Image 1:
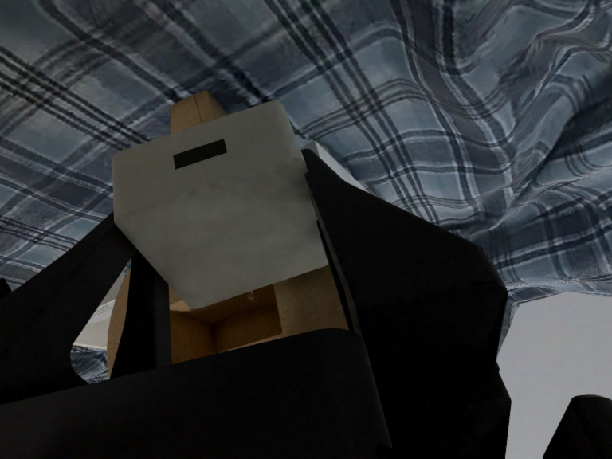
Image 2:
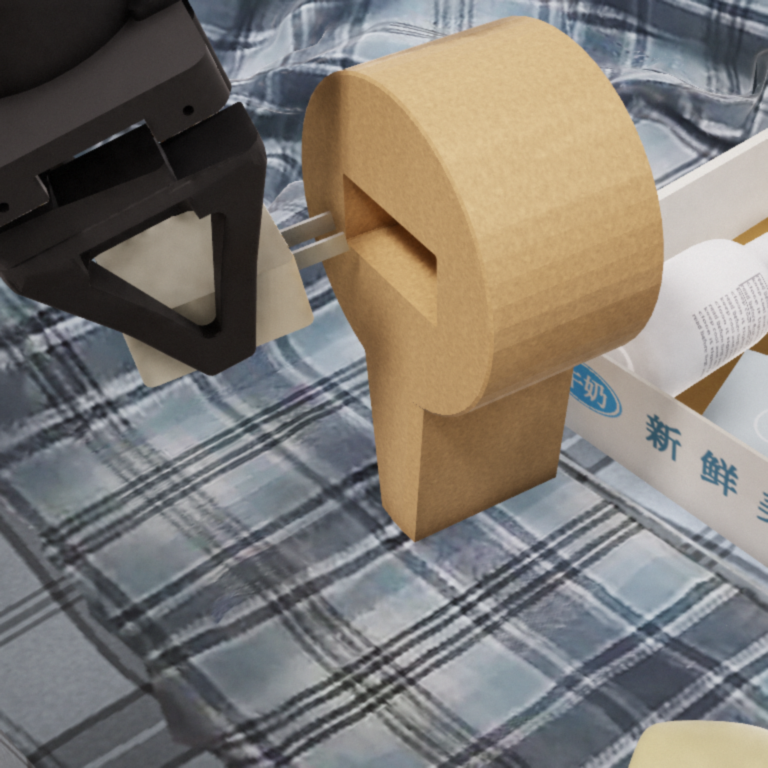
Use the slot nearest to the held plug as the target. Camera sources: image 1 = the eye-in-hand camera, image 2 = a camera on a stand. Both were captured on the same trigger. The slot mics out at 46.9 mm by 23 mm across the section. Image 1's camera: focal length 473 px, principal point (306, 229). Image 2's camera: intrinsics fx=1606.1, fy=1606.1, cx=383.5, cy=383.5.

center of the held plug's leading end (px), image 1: (267, 284)
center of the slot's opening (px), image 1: (217, 320)
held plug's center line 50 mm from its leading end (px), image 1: (221, 195)
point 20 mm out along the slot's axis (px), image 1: (185, 309)
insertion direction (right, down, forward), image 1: [0.34, 0.34, 0.88]
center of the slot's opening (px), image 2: (388, 248)
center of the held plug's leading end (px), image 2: (339, 230)
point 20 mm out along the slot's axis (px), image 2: (324, 273)
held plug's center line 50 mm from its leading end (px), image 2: (171, 296)
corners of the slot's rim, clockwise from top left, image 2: (342, 172), (436, 256), (436, 328), (346, 242)
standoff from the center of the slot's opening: 2.5 mm
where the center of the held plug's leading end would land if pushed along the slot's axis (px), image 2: (347, 227)
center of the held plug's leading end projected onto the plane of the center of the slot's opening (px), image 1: (270, 286)
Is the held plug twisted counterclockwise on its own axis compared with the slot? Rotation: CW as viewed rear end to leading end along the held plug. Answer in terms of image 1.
yes
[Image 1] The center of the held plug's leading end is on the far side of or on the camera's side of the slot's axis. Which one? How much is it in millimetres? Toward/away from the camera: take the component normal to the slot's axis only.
camera's side, 13.9 mm
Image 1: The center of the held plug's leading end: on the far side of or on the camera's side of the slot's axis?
camera's side
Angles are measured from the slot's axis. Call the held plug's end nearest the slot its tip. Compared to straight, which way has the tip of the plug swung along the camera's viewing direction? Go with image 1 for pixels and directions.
Away from the camera
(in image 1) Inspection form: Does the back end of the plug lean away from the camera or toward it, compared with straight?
The back end leans 3° toward the camera.
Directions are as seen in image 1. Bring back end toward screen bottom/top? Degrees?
Toward screen bottom, 16°
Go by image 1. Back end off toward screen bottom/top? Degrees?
Toward screen top, 16°
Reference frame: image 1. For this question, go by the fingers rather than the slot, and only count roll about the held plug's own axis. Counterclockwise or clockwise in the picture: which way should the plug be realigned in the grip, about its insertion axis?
clockwise
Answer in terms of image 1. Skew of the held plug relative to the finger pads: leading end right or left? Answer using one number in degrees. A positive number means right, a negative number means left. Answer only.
0
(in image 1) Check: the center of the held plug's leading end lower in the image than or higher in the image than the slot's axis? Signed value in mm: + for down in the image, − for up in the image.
-18.5
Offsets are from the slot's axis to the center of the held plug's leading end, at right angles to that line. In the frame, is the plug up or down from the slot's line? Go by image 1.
It's up from the line in the frame.
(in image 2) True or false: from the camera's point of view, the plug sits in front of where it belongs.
False
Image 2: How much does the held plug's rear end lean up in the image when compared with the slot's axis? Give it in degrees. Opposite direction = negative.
-1
